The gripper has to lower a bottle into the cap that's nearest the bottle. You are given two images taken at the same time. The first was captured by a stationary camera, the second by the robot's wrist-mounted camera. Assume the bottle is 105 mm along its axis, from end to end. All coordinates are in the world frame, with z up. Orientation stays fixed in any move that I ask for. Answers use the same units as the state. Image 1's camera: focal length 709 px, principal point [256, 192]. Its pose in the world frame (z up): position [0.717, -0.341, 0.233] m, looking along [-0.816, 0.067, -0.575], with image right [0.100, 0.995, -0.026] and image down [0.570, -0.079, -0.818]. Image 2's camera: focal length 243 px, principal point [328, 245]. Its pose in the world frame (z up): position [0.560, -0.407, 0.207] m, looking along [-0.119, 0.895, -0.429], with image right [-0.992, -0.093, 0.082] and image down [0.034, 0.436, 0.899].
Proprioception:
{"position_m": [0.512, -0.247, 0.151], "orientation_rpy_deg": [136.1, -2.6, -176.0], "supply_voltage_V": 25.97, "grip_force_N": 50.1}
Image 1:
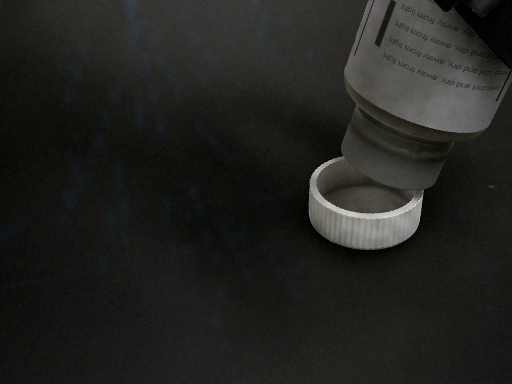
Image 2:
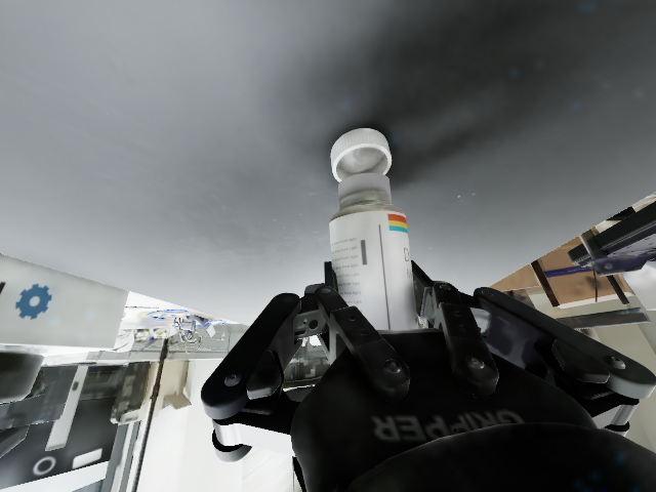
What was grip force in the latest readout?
50.1 N
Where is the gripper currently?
[0.512, -0.247, 0.151]
